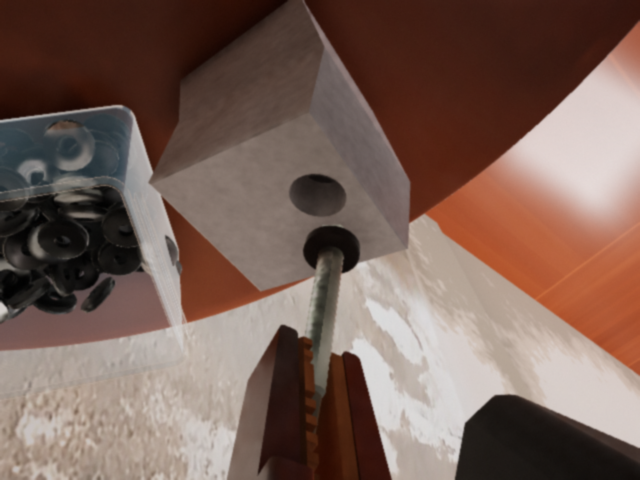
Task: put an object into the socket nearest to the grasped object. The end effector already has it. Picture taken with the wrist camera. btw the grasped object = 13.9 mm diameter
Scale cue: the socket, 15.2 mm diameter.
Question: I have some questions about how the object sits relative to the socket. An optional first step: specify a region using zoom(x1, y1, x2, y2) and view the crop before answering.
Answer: zoom(220, 120, 520, 420)
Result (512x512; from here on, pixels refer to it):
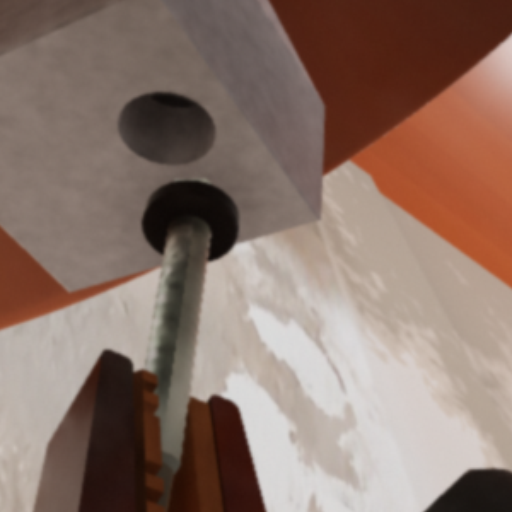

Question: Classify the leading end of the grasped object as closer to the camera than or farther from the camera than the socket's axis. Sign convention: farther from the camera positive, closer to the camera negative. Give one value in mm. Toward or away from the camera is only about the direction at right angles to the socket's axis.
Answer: 2

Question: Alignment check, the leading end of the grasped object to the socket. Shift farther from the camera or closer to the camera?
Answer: closer

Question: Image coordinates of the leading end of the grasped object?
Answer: (194, 198)

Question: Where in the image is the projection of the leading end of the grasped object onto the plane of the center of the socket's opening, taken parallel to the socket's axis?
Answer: (202, 144)

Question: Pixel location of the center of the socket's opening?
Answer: (166, 130)

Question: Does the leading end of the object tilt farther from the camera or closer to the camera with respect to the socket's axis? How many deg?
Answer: 6 degrees farther

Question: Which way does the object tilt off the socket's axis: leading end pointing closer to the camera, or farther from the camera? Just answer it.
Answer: farther

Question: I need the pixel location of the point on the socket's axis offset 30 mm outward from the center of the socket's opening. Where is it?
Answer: (136, 284)

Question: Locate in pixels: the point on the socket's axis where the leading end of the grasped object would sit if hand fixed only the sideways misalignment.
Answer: (156, 183)

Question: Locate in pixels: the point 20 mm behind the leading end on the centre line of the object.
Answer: (179, 299)

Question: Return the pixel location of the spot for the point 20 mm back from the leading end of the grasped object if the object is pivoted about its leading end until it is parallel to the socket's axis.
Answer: (177, 308)

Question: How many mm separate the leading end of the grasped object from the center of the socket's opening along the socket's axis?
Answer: 11 mm

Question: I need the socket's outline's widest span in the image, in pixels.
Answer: 100

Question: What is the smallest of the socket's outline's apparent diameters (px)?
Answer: 72
